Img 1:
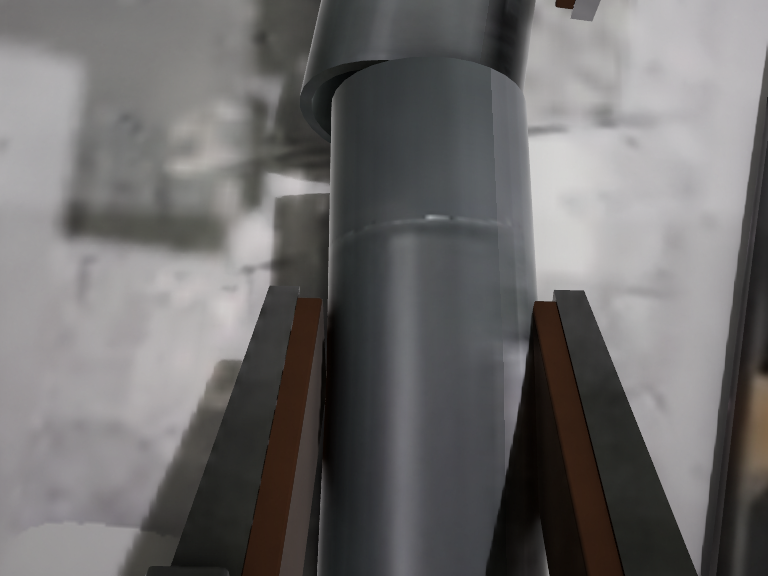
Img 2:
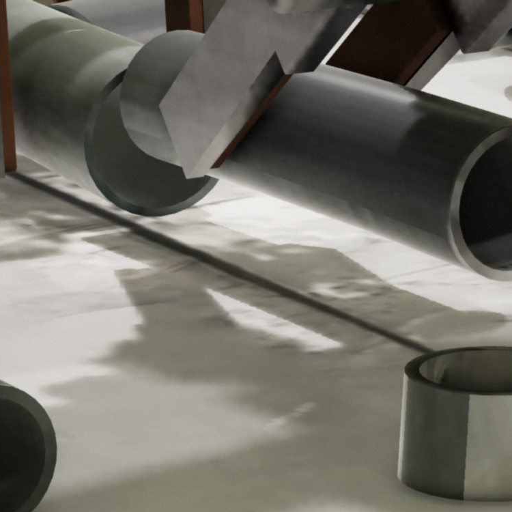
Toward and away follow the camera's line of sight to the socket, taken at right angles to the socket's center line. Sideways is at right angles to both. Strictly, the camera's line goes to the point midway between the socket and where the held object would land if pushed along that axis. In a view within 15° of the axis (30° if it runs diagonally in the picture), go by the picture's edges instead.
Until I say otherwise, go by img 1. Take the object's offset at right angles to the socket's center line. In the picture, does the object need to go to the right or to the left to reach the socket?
It needs to go to the left.
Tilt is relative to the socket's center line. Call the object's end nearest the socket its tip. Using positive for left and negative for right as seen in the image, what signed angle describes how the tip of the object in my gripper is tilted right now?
8°
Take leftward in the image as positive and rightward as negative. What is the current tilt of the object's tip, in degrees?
8°
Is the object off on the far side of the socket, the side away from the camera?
No
